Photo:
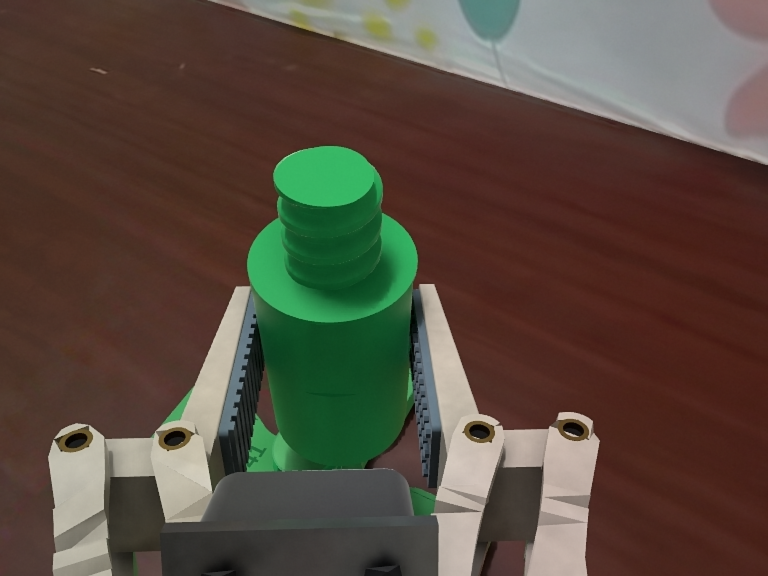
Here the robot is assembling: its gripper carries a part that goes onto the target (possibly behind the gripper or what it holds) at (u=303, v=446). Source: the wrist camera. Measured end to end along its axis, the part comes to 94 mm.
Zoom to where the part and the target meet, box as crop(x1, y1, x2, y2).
crop(240, 220, 560, 540)
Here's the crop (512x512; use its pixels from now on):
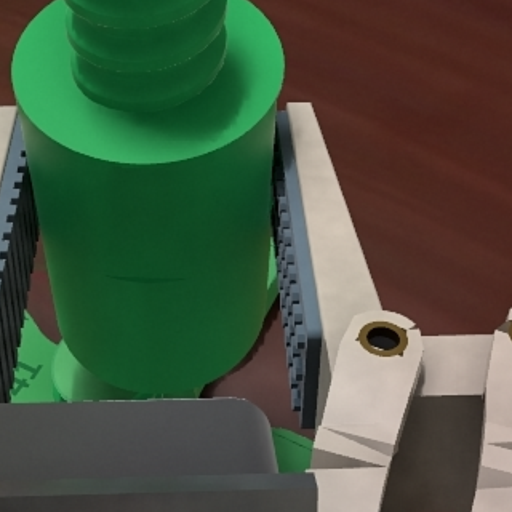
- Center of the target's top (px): (101, 362)
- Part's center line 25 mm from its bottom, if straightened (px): (153, 223)
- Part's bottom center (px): (161, 298)
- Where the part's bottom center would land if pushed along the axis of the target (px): (166, 347)
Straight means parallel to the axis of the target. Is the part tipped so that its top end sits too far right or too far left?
right
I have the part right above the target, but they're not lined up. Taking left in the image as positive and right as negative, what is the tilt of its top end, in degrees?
-2°
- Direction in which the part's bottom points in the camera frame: [-0.02, 0.68, 0.73]
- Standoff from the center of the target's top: 19.2 mm
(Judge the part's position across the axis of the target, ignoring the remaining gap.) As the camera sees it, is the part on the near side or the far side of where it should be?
the far side
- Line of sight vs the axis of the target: 31 degrees
